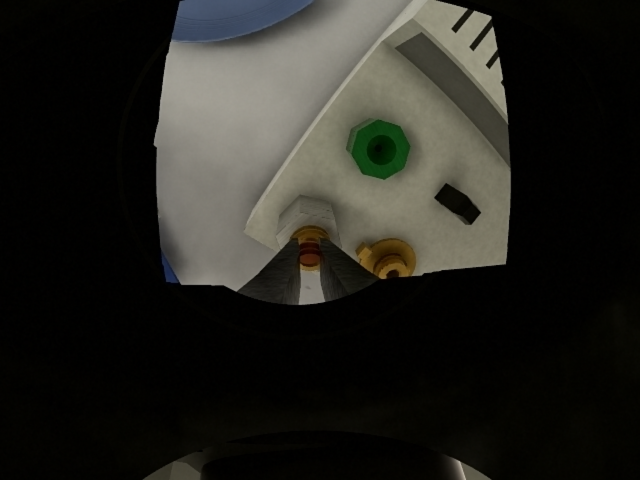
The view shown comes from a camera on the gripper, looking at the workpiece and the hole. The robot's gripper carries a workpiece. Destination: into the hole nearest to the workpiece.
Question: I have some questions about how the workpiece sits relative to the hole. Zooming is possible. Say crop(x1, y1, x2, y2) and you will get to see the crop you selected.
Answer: crop(260, 170, 360, 270)
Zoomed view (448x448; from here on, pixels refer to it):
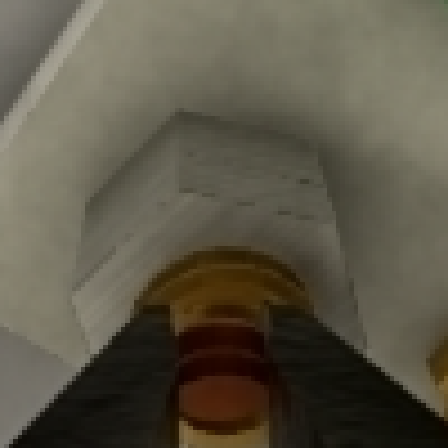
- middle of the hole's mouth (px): (225, 380)
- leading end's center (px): (218, 342)
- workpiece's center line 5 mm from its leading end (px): (220, 382)
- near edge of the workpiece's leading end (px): (216, 312)
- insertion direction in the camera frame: [-0.06, -0.44, 0.90]
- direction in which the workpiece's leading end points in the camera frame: [-0.06, -0.84, 0.54]
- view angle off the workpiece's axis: 59°
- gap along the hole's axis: 6.0 mm
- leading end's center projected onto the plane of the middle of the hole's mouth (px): (217, 317)
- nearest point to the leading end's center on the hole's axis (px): (227, 406)
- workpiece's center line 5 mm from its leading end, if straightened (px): (219, 363)
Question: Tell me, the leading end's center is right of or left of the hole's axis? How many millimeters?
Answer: left, 0.5 mm
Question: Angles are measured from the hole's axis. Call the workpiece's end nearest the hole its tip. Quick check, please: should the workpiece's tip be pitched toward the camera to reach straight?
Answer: No
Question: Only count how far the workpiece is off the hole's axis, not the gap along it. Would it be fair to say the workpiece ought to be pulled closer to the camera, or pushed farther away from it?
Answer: pushed
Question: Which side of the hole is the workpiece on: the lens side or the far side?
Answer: the lens side
